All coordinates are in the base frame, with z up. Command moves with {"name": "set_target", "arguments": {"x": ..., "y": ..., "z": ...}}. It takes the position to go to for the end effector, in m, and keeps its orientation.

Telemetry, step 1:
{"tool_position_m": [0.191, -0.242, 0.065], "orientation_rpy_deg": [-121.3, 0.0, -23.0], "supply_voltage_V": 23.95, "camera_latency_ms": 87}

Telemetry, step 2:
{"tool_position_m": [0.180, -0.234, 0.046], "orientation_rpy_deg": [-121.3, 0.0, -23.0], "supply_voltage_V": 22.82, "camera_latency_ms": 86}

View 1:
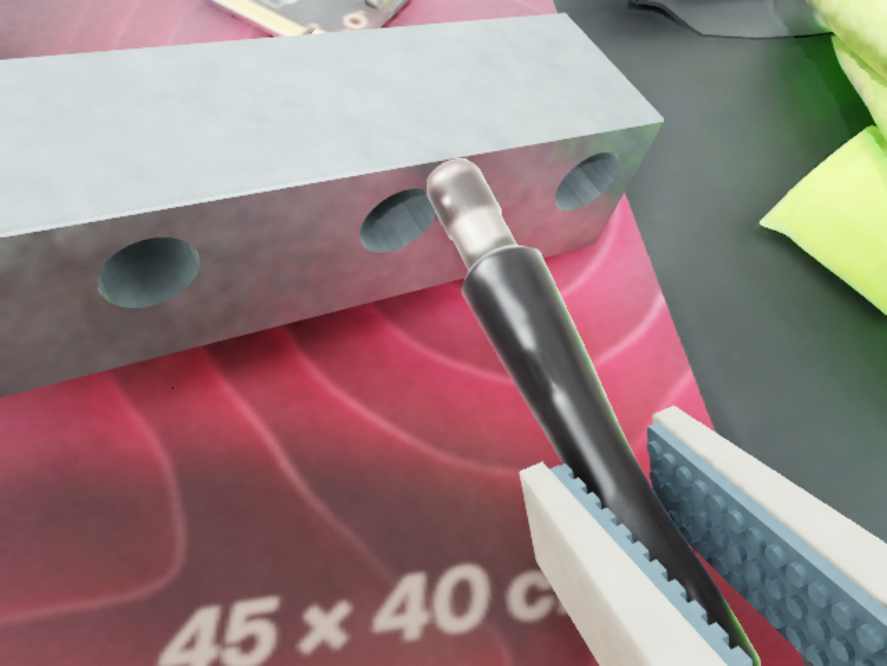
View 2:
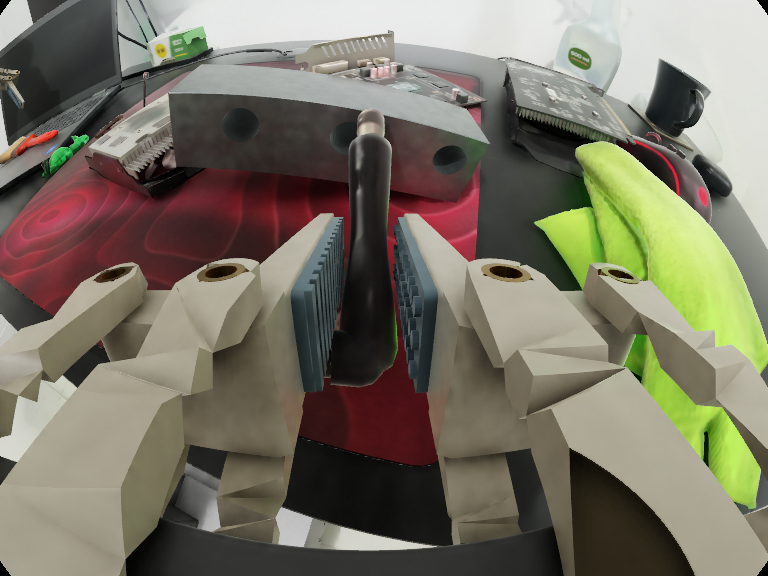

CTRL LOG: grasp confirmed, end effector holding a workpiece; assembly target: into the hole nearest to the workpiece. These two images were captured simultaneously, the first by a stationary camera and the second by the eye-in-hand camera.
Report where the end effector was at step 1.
[0.191, -0.242, 0.065]
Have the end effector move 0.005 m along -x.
{"name": "set_target", "arguments": {"x": 0.175, "y": -0.234, "z": 0.046}}
